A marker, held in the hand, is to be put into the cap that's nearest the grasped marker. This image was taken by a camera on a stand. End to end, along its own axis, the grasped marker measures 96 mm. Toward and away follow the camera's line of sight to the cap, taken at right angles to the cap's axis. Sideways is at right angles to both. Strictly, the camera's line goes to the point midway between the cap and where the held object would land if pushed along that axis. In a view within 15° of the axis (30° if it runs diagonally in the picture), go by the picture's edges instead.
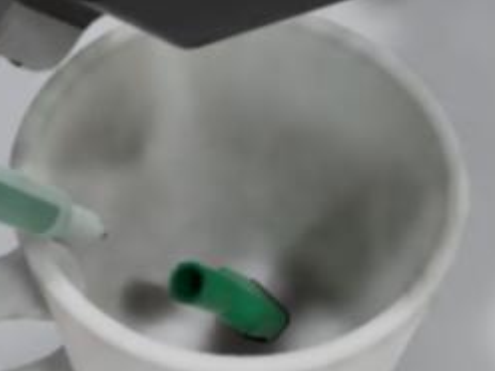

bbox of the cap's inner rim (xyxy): [174, 267, 202, 297]
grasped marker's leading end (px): (104, 235)
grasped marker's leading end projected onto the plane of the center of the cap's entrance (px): (173, 263)

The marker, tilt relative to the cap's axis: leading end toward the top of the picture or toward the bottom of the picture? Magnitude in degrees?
0°

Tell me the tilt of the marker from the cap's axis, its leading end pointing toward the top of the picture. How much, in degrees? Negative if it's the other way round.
0
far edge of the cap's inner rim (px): (174, 277)

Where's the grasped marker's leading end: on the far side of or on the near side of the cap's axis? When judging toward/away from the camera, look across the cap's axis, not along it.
far side

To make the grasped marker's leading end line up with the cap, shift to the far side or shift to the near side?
near side
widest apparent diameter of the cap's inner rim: 31 px
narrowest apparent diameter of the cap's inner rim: 28 px
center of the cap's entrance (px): (187, 282)

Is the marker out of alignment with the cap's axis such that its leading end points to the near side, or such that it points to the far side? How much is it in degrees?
near side, 1°
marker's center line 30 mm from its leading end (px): (26, 204)
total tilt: 1°
